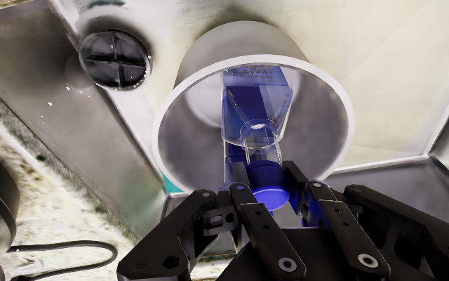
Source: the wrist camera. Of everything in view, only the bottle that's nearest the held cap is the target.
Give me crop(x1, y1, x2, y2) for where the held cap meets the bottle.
crop(230, 140, 330, 240)
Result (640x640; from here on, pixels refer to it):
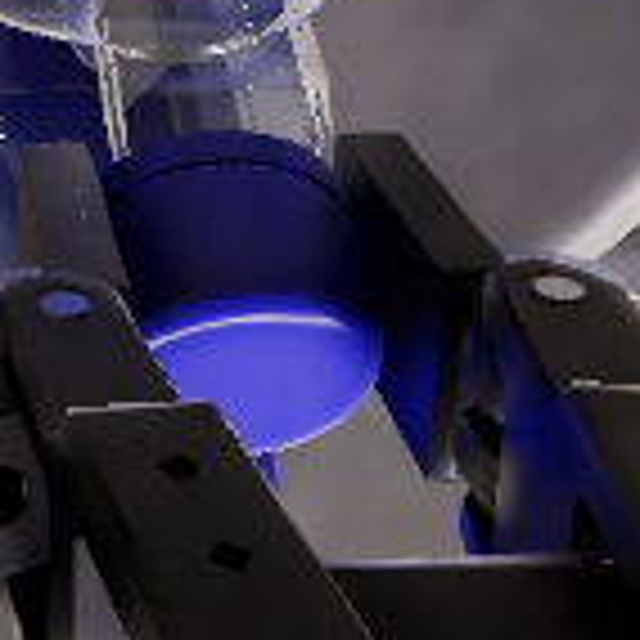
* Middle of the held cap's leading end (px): (207, 222)
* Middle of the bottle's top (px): (219, 128)
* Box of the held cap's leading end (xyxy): [70, 130, 344, 304]
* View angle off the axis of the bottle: 47.4 deg
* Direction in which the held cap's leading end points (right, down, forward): [-0.04, -0.67, 0.74]

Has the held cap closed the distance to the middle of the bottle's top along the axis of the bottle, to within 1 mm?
No
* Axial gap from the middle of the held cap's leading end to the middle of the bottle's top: 0.0035 m
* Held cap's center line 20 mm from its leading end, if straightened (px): (235, 368)
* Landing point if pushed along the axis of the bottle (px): (202, 199)

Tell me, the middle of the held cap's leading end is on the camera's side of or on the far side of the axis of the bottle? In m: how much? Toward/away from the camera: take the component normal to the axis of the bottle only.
Far side, 0.0116 m

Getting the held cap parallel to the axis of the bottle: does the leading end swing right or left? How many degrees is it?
Right, 0.3 deg

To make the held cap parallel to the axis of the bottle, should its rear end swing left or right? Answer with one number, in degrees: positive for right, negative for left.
-0.3

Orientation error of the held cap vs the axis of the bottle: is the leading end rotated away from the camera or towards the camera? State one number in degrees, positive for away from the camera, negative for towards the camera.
-1.1
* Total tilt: 1.1 deg
